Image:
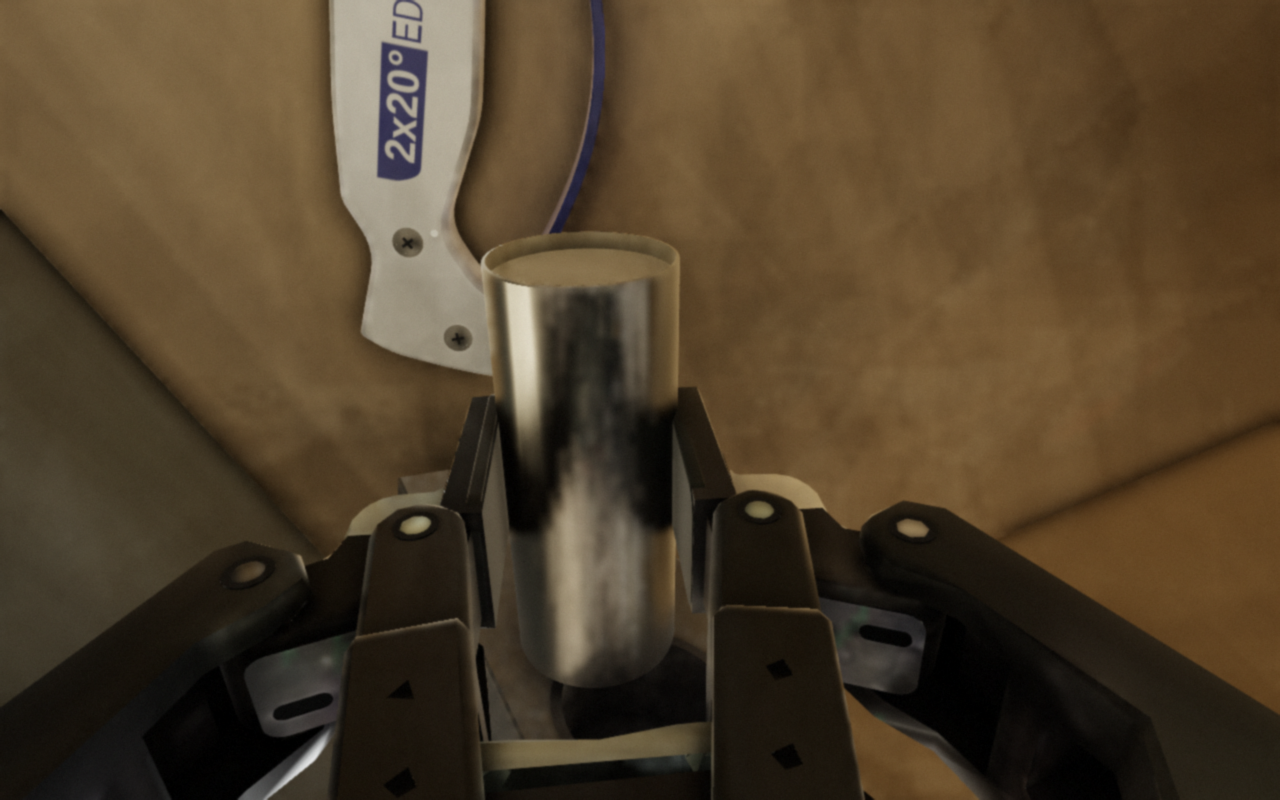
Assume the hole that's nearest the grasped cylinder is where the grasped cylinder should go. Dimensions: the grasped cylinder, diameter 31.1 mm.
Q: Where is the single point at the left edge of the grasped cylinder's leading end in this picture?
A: x=523, y=622
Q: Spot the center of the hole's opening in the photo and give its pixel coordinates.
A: x=648, y=702
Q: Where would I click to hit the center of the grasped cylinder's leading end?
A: x=597, y=628
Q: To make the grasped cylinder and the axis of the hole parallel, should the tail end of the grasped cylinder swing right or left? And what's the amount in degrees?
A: right, 9 deg
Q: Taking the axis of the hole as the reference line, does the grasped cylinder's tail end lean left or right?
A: left
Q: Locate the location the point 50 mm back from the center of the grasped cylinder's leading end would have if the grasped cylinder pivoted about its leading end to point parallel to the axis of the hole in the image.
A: x=632, y=414
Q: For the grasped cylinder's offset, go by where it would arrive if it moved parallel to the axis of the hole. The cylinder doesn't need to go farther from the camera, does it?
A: No, it doesn't.
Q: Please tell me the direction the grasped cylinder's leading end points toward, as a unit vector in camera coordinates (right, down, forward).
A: [0.01, 0.89, 0.45]
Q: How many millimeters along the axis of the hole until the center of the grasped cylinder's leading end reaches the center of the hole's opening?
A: 7.5 mm
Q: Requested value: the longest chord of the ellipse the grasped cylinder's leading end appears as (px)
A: 153 px
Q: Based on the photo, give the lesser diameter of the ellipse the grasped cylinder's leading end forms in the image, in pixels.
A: 110 px
